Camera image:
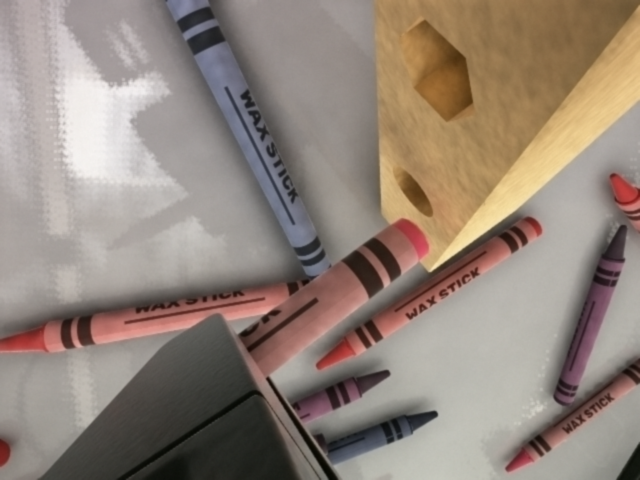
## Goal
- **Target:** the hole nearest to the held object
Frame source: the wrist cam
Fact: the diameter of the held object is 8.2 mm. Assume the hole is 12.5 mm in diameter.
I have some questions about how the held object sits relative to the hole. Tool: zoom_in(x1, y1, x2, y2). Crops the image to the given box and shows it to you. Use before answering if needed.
zoom_in(250, 90, 540, 380)
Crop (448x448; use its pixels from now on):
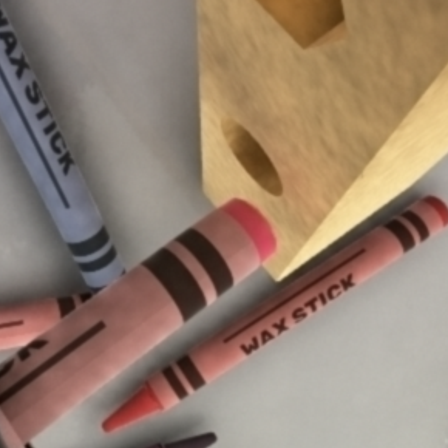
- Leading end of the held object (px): (254, 224)
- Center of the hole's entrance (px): (250, 156)
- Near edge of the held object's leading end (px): (267, 217)
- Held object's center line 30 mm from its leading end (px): (40, 382)
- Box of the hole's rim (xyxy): [220, 116, 283, 196]
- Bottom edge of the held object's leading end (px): (275, 252)
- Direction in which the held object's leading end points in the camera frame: [0.81, -0.56, 0.18]
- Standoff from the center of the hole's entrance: 6.2 mm
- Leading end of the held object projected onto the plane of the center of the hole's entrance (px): (298, 192)
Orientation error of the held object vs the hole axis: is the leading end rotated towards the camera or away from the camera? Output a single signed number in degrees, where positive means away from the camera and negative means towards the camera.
11
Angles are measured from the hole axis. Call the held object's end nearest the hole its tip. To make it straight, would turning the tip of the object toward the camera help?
Yes
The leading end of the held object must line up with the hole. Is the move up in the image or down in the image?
Up
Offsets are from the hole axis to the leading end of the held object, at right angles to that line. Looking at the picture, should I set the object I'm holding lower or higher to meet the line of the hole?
higher
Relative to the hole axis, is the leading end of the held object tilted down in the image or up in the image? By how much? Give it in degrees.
0°
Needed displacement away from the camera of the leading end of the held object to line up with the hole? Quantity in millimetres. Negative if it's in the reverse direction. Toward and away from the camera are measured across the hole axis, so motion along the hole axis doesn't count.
6.7
